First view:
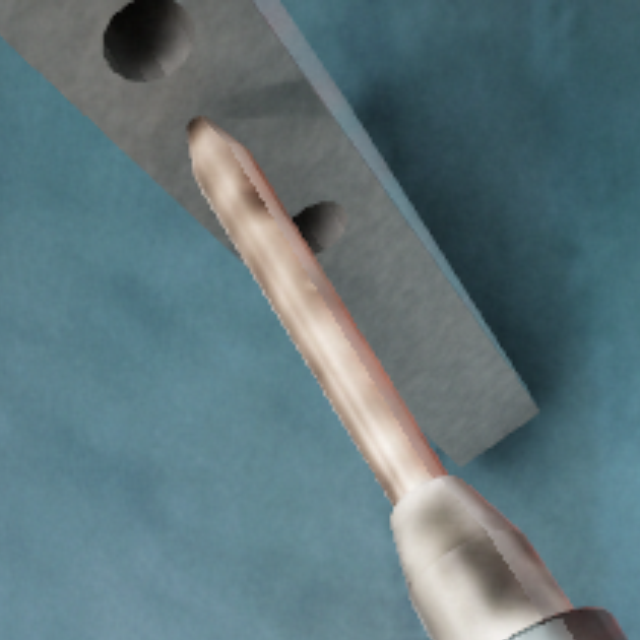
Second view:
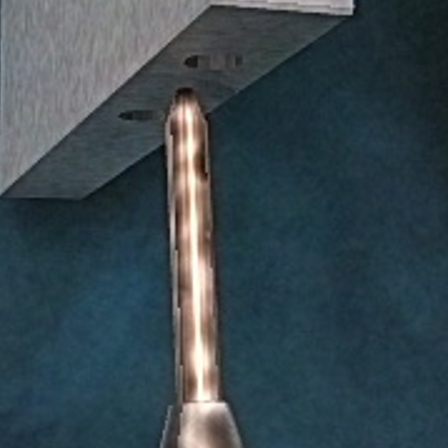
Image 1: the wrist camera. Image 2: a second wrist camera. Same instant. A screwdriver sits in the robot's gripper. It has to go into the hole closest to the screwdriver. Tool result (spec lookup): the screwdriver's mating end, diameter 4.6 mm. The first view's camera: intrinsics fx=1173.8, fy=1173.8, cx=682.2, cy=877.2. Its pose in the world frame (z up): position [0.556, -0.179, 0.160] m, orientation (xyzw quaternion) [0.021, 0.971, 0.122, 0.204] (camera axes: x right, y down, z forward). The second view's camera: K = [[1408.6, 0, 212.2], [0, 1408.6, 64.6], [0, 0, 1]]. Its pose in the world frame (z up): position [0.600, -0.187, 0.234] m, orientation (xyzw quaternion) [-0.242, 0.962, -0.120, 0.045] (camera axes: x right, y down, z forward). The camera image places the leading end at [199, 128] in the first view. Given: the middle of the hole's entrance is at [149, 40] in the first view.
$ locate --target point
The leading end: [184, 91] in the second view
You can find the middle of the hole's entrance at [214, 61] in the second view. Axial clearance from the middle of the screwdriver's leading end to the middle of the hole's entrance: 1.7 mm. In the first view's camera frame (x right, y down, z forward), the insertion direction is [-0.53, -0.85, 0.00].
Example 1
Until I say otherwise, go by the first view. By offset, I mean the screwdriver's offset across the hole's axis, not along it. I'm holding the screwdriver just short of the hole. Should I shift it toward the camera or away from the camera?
I should shift it toward the camera.
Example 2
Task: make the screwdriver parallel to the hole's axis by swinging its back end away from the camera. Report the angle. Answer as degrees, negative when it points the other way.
5
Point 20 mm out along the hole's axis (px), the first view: [304, 288]
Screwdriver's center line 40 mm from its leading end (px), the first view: [470, 572]
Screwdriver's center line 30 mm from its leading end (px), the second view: [197, 364]
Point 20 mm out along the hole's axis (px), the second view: [218, 248]
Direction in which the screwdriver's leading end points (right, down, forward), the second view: [-0.05, -0.94, 0.34]
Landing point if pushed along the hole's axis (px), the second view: [184, 76]
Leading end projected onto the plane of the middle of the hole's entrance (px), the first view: [187, 108]
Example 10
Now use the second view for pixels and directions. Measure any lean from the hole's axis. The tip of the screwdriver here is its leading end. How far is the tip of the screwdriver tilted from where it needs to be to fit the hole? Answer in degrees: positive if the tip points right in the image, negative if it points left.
-2°
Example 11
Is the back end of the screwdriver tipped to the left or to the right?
right
